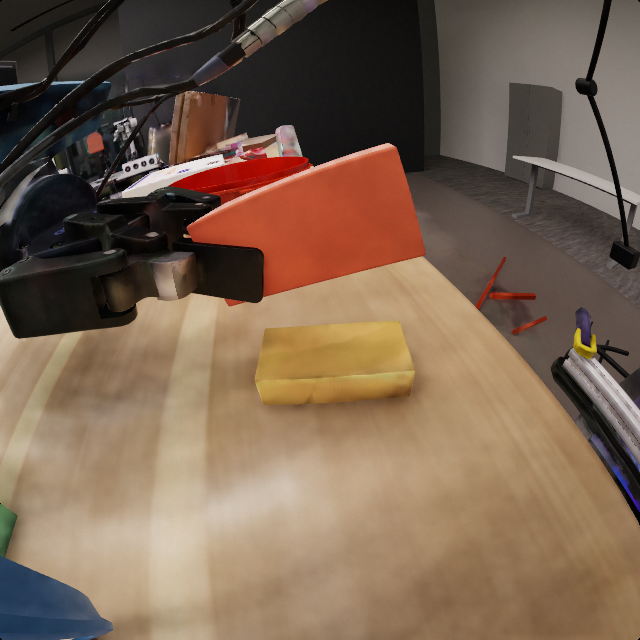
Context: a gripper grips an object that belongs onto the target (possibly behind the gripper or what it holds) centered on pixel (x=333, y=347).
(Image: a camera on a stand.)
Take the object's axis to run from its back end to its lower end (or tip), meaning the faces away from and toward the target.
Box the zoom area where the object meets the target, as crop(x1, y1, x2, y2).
crop(100, 80, 460, 440)
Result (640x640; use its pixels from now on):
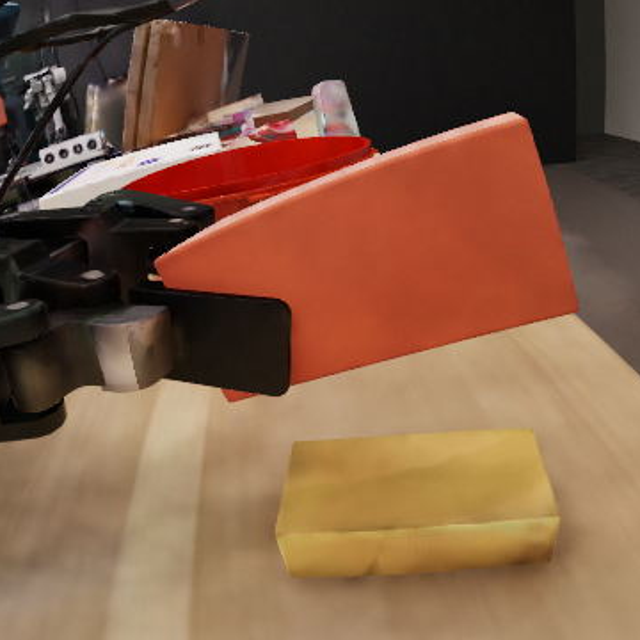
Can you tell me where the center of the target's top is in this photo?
(414, 475)
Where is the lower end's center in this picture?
(399, 326)
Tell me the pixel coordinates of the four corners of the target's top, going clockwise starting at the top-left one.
(292, 439), (534, 424), (562, 517), (271, 534)
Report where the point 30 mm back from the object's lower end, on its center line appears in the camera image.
(348, 201)
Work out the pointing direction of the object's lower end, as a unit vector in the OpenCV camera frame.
[0.35, 0.80, 0.48]
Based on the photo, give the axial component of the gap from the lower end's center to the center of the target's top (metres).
0.0452 m
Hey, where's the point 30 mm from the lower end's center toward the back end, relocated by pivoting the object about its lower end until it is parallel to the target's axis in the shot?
(387, 195)
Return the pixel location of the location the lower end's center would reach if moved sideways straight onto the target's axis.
(401, 326)
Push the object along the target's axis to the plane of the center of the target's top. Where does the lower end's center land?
(412, 476)
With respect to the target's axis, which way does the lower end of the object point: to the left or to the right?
right
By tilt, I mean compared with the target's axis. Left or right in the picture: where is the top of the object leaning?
Left
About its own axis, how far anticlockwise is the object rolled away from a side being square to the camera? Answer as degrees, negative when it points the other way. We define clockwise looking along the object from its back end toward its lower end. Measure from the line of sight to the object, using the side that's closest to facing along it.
-17
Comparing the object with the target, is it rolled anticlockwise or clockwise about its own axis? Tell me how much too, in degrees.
clockwise, 8 deg
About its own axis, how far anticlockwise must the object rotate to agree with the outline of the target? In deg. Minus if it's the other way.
8
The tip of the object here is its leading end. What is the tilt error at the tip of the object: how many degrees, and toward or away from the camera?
7° toward the camera
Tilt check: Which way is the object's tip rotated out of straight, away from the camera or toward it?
The tip is rotated 7° toward the camera.
